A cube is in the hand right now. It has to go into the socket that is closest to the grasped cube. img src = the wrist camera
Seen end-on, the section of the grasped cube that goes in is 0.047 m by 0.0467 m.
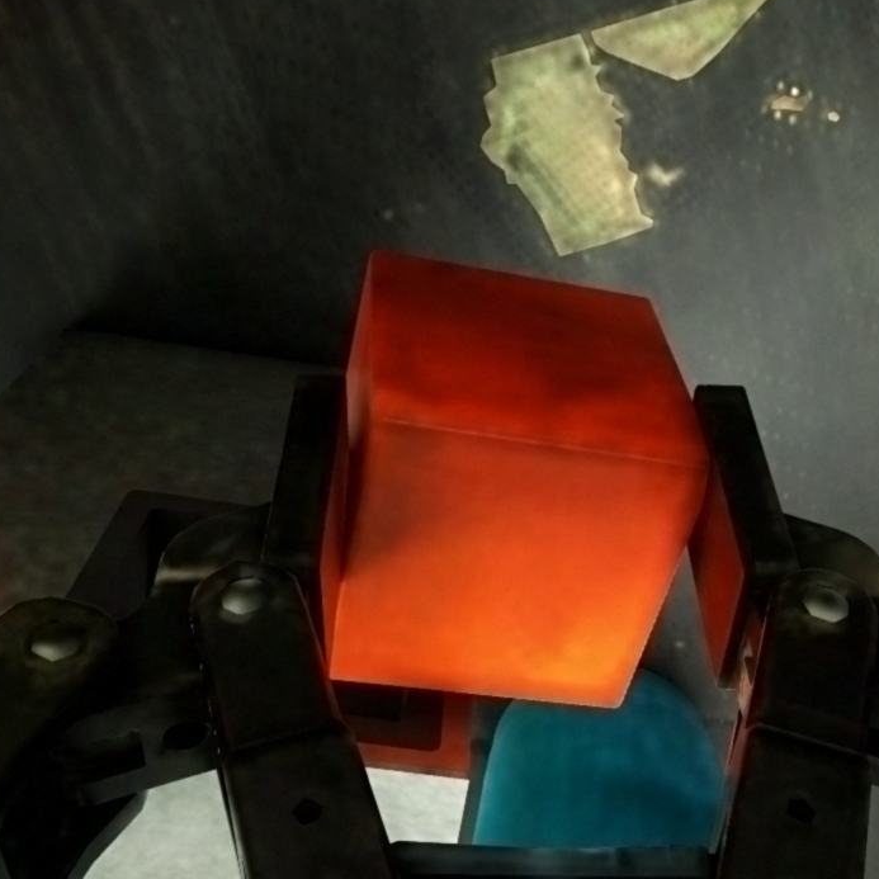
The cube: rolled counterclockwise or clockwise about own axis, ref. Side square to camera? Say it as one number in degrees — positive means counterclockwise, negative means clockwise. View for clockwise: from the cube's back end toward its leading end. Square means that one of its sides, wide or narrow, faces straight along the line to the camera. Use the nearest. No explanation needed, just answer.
+15.3
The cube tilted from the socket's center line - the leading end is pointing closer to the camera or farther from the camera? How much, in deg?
8.0 degrees farther
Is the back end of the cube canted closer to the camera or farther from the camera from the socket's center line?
Closer
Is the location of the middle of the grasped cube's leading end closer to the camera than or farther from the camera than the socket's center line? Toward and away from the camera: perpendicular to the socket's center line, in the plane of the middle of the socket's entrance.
Closer
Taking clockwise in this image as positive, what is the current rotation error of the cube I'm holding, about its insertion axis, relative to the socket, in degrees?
-7.5°
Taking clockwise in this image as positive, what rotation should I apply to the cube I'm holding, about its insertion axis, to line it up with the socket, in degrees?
+7.5°
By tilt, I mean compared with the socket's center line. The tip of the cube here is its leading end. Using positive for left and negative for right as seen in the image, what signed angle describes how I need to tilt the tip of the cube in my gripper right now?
-4.7°
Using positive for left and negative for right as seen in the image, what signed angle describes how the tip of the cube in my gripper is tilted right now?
4.7°
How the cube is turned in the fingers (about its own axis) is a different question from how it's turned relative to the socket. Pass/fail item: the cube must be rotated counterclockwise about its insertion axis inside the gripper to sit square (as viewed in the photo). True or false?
False
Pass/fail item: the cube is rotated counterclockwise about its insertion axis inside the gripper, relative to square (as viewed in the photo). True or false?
True
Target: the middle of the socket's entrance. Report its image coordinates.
(264, 603)
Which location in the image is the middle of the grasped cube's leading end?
(461, 590)
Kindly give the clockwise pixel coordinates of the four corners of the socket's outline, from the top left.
(152, 507), (425, 545), (404, 722), (56, 678)
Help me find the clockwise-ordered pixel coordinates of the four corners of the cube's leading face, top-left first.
(323, 485), (575, 518), (620, 712), (314, 682)
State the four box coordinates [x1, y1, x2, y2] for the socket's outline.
[56, 507, 425, 722]
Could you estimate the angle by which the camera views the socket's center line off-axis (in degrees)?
55.3
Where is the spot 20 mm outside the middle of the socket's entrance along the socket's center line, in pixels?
(274, 499)
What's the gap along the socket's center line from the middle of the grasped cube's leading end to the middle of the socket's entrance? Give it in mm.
9 mm
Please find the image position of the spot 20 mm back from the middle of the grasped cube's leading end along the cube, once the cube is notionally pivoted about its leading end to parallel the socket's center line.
(479, 484)
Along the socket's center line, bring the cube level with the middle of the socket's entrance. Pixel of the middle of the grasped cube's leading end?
(453, 635)
